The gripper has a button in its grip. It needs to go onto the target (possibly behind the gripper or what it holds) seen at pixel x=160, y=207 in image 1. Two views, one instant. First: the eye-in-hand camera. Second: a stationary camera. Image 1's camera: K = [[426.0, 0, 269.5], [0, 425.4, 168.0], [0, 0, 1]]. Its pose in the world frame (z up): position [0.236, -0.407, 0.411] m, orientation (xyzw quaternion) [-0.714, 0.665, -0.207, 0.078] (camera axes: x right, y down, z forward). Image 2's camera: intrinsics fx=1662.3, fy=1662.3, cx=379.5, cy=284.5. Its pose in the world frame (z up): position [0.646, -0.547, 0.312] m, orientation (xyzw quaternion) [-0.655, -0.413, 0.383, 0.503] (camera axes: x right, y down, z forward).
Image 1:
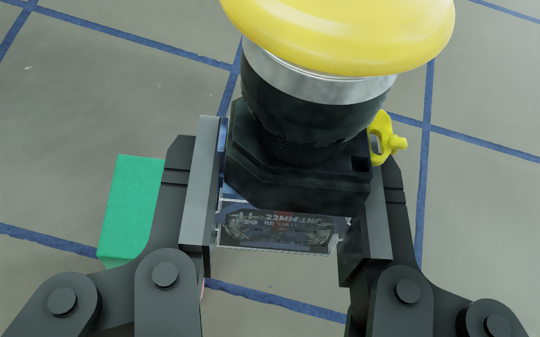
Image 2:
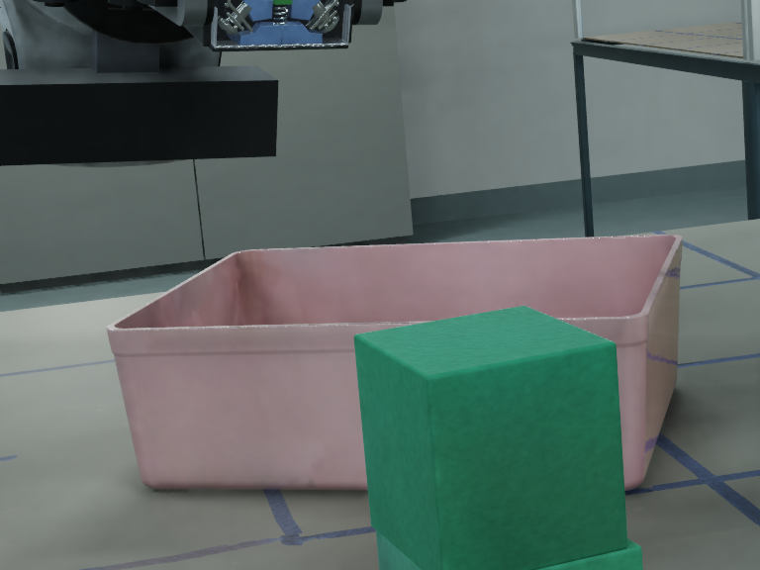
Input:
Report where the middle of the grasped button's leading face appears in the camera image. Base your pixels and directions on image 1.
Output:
(274, 211)

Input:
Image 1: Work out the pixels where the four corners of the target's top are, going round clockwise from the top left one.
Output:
(117, 152), (217, 165), (206, 266), (94, 256)

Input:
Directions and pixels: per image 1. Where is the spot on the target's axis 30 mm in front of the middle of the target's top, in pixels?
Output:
(157, 184)

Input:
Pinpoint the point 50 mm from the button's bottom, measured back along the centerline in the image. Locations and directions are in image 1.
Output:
(307, 85)

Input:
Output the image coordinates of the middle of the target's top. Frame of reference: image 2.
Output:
(479, 337)

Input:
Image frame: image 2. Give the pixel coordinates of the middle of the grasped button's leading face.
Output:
(266, 36)

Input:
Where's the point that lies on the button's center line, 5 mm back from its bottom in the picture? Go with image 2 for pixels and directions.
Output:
(267, 15)

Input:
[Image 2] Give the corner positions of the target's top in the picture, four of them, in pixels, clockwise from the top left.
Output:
(351, 334), (526, 304), (618, 341), (426, 376)

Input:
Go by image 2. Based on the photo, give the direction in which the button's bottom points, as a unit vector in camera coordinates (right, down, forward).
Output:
[-0.06, 0.92, 0.38]

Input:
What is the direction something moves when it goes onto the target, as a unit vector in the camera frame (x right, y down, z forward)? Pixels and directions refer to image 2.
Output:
[0.09, 0.98, 0.20]

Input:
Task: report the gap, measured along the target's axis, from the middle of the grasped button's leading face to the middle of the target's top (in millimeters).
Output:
74 mm

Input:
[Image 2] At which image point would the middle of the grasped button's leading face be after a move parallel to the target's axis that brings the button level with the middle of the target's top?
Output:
(297, 347)

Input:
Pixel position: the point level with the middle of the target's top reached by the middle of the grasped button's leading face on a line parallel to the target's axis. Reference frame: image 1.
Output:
(241, 260)

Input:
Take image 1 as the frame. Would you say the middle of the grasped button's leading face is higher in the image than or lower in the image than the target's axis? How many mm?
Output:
lower, 23 mm

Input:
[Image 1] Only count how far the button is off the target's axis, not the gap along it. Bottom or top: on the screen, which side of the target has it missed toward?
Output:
bottom

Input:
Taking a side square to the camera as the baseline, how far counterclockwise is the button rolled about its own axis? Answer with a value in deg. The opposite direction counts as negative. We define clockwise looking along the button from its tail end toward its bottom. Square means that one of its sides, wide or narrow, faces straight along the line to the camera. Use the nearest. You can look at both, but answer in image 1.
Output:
11

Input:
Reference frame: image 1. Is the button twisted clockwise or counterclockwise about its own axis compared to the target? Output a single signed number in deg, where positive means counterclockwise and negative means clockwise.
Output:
-1

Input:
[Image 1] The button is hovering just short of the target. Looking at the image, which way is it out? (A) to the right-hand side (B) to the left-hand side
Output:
A

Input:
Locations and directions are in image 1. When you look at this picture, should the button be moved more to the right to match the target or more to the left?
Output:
left

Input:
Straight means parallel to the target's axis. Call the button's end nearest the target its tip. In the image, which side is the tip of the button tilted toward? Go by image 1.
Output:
Right

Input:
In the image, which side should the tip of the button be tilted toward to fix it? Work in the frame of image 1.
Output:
Left

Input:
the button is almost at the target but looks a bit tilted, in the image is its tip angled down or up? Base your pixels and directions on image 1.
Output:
its tip is angled down.

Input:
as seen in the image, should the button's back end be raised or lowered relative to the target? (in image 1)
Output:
it should be lowered.

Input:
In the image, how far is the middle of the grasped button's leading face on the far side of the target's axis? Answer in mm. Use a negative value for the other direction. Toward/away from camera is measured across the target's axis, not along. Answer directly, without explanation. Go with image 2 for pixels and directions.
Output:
6
